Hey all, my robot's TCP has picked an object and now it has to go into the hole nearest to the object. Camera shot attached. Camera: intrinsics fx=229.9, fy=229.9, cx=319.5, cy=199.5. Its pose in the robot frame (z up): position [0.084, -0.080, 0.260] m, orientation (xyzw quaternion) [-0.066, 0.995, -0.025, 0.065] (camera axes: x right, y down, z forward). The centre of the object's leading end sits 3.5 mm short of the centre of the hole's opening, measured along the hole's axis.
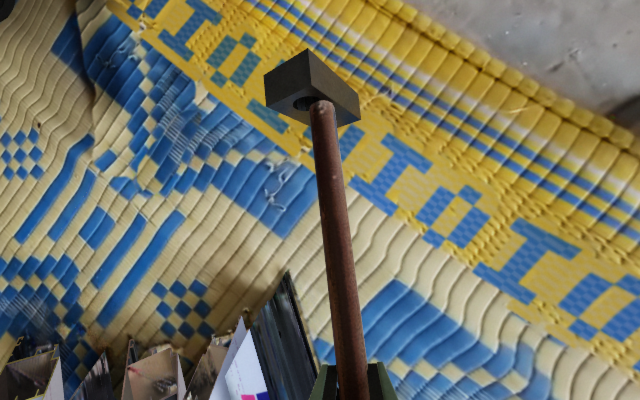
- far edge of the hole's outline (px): [308, 111]
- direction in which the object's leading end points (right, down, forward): [-0.11, -0.98, 0.18]

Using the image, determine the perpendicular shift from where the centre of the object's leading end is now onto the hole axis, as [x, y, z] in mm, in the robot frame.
[10.8, 2.6, 2.4]
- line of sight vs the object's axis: 58.1°

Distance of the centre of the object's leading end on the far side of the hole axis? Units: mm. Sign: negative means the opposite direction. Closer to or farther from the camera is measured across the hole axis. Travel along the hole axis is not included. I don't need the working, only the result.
+1.2
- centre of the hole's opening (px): [307, 104]

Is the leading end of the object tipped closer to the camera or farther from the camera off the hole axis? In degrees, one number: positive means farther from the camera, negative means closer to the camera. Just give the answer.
+6.0

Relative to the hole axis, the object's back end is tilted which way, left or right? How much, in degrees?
0.6° right
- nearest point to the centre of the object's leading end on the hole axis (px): [308, 108]
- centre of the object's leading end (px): [321, 107]
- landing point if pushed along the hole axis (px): [321, 103]

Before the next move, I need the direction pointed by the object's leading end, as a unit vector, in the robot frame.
[0.25, -0.96, -0.10]
